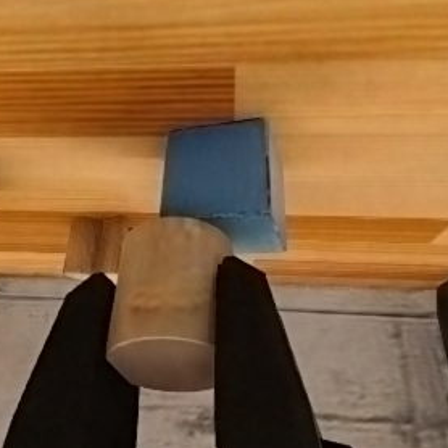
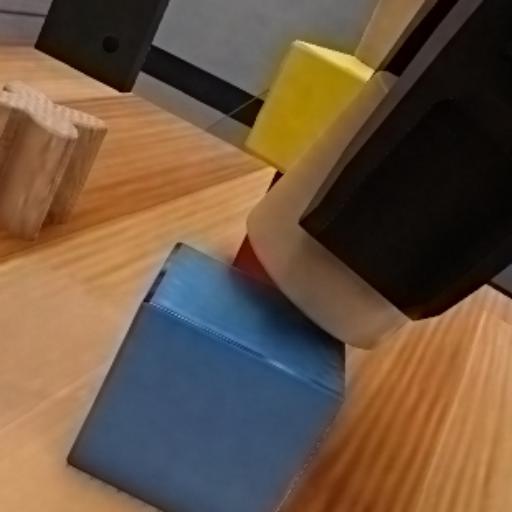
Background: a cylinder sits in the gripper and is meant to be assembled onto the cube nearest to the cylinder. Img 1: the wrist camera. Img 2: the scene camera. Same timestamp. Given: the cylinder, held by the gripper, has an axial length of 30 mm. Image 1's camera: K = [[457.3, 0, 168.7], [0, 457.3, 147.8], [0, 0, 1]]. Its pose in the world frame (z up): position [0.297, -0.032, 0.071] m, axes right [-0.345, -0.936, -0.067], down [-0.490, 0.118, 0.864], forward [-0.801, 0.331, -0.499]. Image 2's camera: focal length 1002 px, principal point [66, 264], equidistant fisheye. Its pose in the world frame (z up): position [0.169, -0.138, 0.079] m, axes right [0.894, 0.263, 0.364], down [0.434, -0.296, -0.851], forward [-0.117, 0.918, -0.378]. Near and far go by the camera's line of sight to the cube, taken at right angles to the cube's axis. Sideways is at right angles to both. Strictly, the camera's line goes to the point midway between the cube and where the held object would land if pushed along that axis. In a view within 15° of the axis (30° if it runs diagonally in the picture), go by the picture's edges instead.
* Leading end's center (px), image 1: [178, 249]
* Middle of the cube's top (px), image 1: [226, 238]
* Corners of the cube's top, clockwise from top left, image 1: [156, 221], [271, 213], [289, 253], [192, 257]
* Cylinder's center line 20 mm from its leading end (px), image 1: [173, 322]
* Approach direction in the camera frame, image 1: [0.07, -0.86, 0.50]
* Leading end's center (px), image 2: [315, 279]
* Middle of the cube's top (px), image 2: [255, 311]
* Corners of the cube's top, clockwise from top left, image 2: [176, 238], [349, 321], [348, 399], [141, 298]
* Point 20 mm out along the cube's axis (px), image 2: [316, 190]
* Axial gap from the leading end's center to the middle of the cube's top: 0.0049 m
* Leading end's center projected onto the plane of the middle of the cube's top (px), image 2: [301, 306]
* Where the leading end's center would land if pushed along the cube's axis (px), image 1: [179, 231]
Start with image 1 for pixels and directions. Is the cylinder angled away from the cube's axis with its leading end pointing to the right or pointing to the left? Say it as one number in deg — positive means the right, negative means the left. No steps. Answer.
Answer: -1
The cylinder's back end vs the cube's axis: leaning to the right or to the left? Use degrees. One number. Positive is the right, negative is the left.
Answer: 1
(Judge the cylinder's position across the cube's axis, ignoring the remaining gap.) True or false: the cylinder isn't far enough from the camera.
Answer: True
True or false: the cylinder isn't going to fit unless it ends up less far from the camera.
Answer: False
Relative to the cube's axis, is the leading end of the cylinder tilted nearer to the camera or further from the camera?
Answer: Further
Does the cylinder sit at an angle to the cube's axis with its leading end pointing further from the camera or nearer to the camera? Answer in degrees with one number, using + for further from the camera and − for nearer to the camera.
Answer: 17
